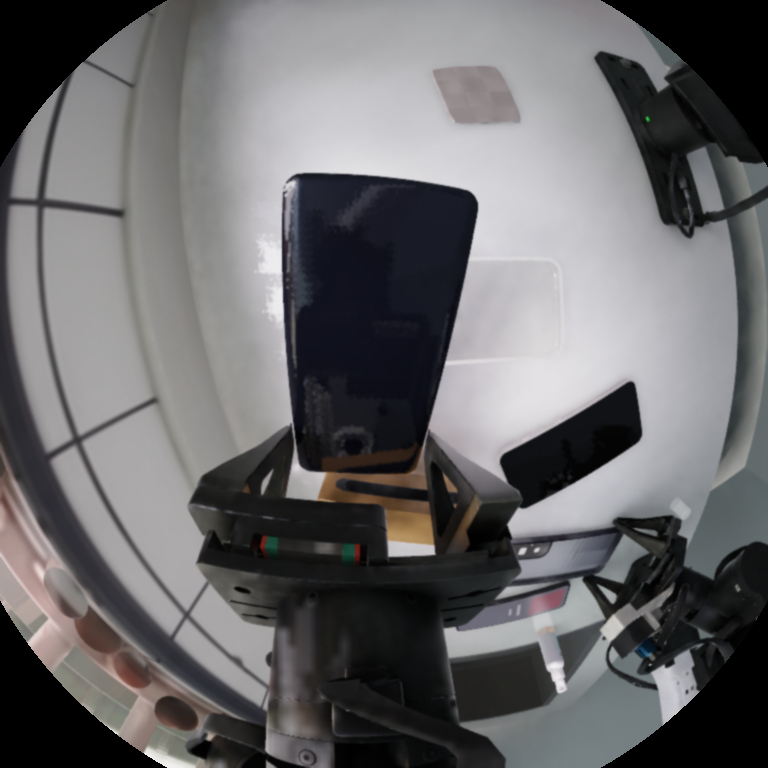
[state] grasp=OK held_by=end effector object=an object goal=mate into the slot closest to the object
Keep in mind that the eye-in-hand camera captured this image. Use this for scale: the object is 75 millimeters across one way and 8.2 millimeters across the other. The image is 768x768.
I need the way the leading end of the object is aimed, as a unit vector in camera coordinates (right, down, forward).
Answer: [-0.10, 0.80, 0.59]
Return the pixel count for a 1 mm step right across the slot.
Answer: 1.6
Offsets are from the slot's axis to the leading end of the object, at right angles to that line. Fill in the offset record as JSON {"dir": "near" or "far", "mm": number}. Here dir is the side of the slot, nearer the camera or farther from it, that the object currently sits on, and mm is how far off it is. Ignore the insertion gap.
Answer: {"dir": "far", "mm": 9.4}
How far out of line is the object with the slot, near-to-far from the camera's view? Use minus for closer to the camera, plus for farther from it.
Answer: +9.4 mm
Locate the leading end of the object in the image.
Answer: [357, 471]
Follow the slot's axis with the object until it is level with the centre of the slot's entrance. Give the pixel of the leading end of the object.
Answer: [357, 476]
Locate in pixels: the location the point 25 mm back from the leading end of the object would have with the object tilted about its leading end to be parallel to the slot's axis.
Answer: [359, 442]
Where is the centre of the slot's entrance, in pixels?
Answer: [403, 493]
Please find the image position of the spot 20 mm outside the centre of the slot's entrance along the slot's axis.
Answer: [408, 471]
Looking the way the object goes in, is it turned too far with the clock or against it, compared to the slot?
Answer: Against it
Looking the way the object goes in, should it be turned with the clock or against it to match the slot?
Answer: With it
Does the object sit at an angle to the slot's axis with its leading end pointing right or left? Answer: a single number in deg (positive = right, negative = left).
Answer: -1
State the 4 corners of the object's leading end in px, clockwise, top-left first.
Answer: [306, 464], [409, 468], [410, 476], [305, 472]
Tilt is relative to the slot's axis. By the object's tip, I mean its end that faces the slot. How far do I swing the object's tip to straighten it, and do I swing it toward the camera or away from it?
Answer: 6°, toward the camera
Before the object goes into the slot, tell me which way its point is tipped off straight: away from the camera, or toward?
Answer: Away
